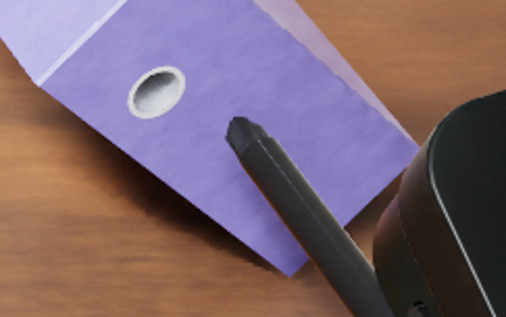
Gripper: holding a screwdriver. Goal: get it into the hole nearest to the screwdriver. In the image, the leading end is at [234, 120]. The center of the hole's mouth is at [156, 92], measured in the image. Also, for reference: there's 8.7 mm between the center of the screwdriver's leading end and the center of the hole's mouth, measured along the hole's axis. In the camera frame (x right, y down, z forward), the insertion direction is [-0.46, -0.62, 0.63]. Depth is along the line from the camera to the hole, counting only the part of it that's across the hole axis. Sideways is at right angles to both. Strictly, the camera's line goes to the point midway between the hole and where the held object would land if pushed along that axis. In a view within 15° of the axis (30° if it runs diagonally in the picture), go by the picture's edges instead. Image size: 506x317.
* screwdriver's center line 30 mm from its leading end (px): [365, 295]
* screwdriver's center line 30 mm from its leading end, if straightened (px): [368, 288]
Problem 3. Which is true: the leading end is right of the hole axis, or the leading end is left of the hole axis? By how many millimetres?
right, 5 mm
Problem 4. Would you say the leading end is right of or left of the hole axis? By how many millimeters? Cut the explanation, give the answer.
right, 5 mm
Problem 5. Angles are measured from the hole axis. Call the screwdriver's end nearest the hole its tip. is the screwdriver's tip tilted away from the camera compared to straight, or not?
no
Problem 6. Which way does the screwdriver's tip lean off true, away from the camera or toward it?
Toward
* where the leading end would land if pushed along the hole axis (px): [198, 74]
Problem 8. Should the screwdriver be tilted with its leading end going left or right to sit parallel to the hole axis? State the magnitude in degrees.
left, 1°
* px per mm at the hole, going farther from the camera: 5.9
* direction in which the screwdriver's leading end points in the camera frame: [-0.46, -0.65, 0.61]
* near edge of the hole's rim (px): [145, 78]
